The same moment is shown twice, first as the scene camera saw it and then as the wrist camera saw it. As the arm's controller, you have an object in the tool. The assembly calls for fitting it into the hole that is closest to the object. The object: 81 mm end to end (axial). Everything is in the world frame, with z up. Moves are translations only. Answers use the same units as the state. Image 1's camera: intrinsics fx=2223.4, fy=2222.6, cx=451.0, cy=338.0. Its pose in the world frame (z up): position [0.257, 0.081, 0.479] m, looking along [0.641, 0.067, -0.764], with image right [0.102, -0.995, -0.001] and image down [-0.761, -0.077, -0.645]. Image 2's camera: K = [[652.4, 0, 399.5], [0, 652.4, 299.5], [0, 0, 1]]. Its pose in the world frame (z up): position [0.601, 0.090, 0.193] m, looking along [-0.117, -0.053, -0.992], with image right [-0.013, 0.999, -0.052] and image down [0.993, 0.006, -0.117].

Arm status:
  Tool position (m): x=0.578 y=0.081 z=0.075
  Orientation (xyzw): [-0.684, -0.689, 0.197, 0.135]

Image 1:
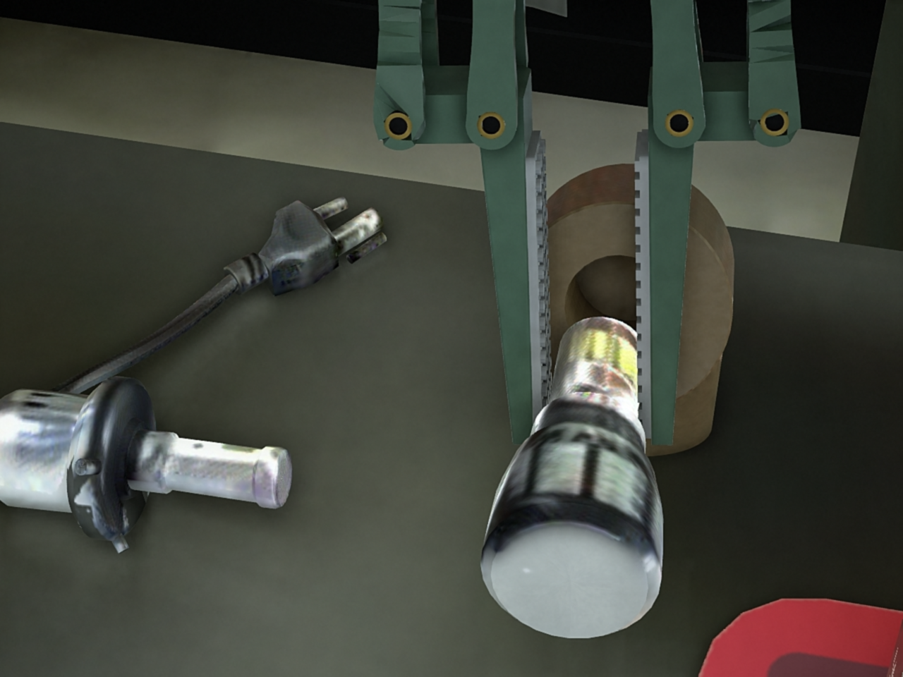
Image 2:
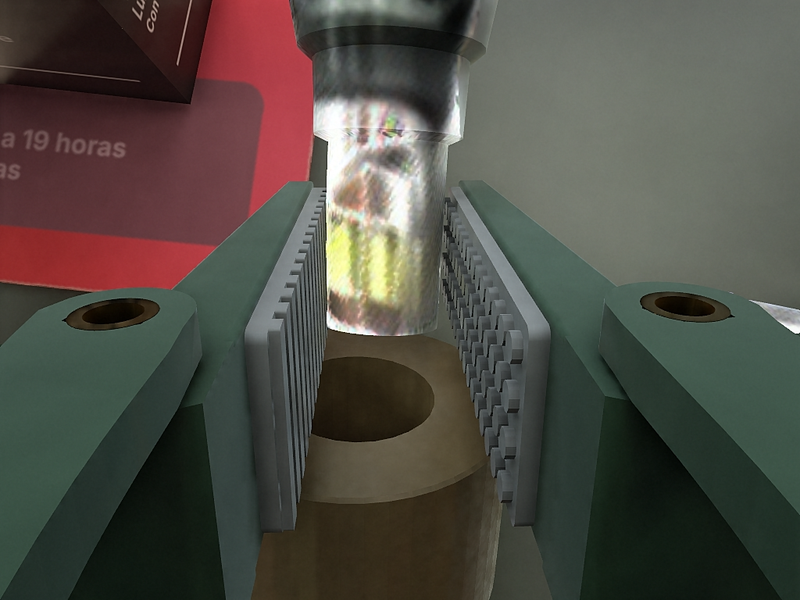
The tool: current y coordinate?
0.081

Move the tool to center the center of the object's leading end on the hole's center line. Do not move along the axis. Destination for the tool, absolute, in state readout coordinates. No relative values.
x=0.582 y=0.078 z=0.082
